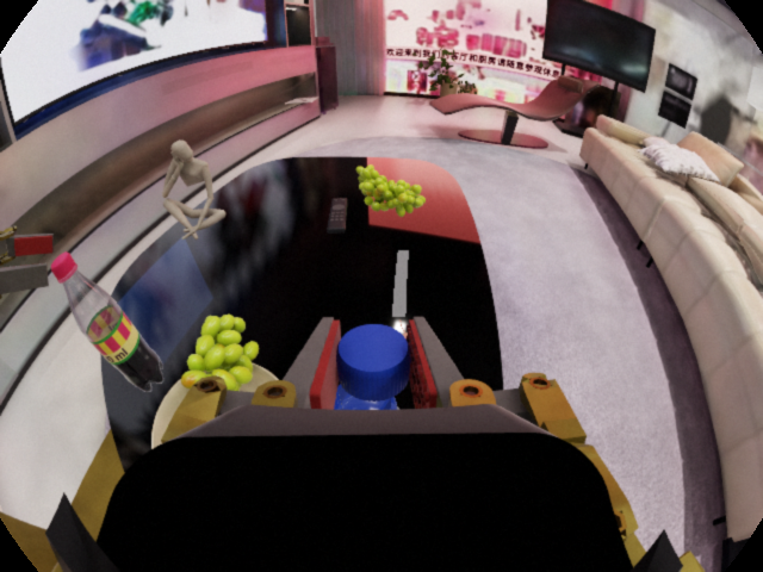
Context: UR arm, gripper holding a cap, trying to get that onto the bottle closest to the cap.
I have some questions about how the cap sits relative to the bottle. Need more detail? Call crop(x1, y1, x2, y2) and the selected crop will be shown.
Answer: crop(320, 310, 450, 440)
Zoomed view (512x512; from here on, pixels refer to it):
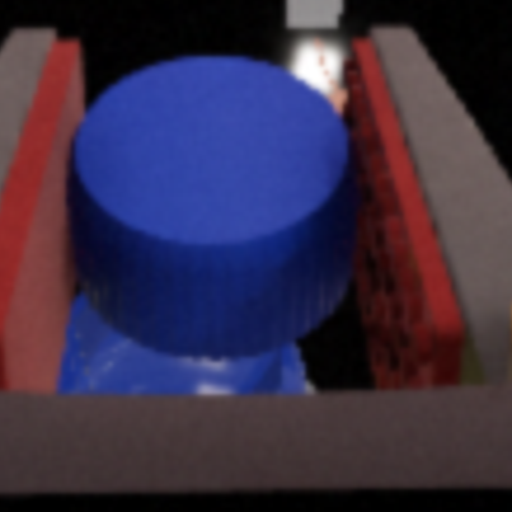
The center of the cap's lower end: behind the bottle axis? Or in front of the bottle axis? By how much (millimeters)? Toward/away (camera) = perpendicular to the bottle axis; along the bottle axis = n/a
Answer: 4.6 mm behind
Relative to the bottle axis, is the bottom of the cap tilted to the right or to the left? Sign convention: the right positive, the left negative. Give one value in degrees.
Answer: -1
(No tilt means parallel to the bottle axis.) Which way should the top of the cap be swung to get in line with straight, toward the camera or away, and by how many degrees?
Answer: Toward the camera, 12°
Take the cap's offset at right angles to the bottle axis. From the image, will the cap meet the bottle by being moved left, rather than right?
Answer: Yes
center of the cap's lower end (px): (214, 249)
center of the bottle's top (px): (170, 332)
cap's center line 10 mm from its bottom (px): (212, 184)
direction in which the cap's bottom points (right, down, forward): [0.00, 0.84, 0.54]
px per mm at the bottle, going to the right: 8.9
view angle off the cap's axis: 41°
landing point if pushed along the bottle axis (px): (217, 292)
